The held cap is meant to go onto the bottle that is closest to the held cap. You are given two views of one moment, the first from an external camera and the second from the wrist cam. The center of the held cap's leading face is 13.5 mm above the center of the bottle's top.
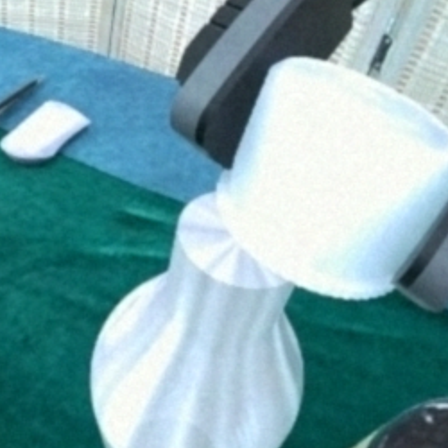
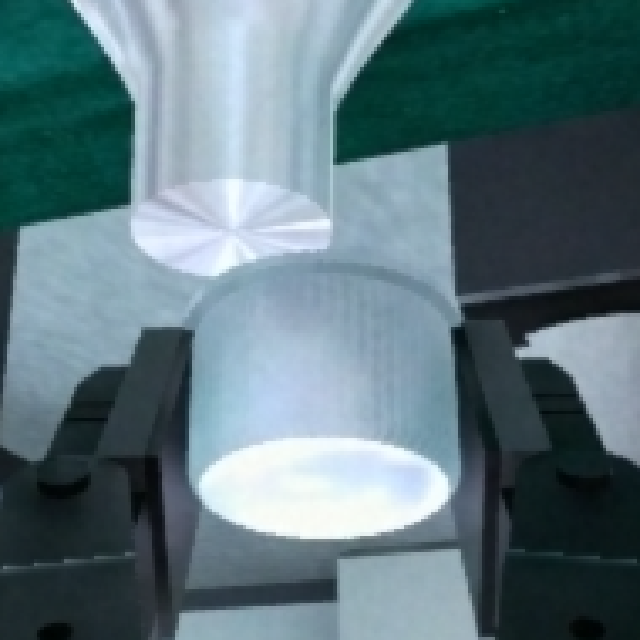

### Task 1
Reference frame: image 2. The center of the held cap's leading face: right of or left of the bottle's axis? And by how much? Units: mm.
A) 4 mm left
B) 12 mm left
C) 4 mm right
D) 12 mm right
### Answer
D
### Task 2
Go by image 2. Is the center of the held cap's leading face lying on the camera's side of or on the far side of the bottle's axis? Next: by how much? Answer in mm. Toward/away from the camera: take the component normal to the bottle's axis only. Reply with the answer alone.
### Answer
0 mm
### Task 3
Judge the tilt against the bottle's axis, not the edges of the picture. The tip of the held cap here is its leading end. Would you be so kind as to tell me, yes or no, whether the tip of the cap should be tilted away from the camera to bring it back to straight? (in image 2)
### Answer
No
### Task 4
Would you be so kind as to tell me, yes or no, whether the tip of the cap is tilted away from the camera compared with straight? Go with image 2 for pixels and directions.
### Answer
Yes
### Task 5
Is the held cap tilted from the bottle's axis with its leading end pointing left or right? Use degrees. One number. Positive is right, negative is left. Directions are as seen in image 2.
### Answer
0
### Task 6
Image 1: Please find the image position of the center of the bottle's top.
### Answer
[244, 234]
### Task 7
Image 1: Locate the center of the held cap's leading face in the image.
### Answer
[317, 218]
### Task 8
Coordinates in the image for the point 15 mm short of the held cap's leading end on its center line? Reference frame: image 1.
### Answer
[357, 142]
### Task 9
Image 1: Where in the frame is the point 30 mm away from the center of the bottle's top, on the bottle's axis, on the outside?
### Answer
[291, 98]
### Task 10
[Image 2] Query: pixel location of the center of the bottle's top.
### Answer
[231, 233]
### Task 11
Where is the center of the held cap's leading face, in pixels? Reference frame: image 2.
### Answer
[322, 328]
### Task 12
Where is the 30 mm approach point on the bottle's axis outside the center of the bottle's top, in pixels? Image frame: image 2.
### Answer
[226, 455]
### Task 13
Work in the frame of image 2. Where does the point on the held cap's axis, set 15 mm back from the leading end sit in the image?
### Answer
[323, 437]
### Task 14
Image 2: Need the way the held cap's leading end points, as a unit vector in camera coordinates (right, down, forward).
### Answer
[0.02, -0.86, 0.51]
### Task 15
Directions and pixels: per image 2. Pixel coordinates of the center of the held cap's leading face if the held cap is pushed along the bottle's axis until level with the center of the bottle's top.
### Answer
[321, 233]
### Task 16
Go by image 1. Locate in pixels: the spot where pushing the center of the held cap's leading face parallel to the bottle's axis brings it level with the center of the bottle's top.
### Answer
[292, 269]
